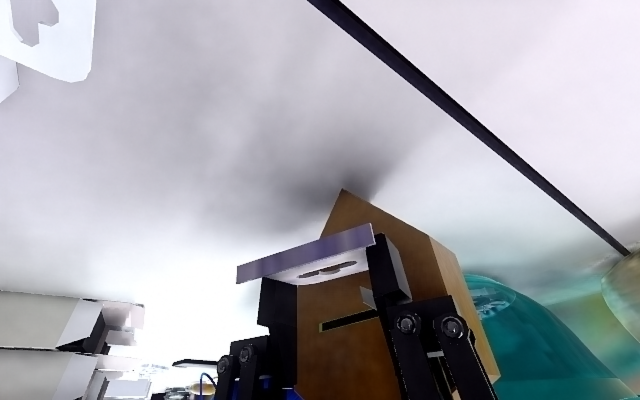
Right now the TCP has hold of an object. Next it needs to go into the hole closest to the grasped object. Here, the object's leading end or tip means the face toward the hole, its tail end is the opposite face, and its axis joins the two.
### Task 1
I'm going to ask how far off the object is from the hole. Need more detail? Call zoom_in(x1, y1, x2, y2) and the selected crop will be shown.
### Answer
zoom_in(260, 130, 500, 370)
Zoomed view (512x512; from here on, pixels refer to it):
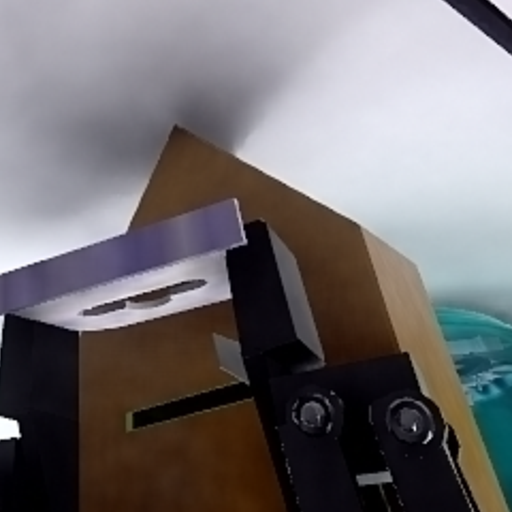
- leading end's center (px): (172,309)
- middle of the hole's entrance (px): (204,401)
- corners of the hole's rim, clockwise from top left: (132,412), (290,367), (294,387), (133,429)
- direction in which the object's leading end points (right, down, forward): [0.49, 0.40, 0.77]
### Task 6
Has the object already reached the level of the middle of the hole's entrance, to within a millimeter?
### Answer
no
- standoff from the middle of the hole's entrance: 17.9 mm
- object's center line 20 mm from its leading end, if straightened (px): (97,281)
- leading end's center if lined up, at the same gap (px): (145,386)
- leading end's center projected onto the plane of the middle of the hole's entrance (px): (228,330)
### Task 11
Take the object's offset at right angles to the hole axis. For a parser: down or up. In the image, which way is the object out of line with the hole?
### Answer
up
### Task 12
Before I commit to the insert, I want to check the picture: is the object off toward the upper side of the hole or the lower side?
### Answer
It's off toward the upper side in the picture.
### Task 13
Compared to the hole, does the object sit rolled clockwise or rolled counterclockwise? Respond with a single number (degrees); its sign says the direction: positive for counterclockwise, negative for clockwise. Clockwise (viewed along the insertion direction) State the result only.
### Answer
-0.7
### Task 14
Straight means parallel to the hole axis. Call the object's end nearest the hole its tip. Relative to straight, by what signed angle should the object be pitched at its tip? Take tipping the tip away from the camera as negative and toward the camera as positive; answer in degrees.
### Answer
+16.7°
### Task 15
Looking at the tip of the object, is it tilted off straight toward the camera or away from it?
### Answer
Away
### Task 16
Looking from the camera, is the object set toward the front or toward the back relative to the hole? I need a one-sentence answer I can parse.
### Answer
It is set toward the front.
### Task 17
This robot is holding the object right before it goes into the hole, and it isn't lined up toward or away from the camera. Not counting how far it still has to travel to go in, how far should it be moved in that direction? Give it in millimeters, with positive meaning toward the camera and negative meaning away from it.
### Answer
-1.8 mm
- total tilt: 16.7°
